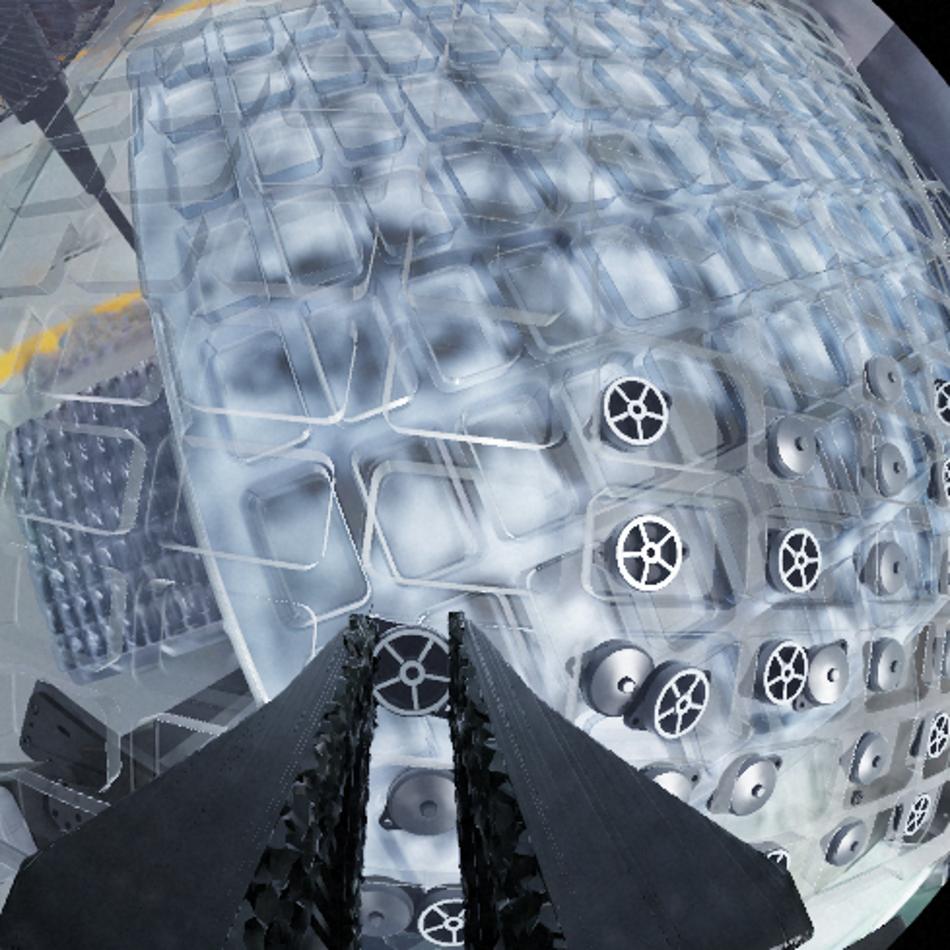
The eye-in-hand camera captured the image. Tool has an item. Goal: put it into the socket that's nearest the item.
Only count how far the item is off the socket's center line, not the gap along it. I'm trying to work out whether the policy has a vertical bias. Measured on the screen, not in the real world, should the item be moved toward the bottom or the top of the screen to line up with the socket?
Bottom
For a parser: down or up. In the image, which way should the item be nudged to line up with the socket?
down
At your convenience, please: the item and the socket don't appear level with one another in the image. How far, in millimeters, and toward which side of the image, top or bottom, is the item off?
Toward the top, 3.7 mm
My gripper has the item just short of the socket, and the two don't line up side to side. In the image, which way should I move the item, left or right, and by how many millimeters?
Right, 7.4 mm
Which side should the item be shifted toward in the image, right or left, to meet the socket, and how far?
Right, 7.4 mm
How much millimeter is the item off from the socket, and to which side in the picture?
7.4 mm to the left
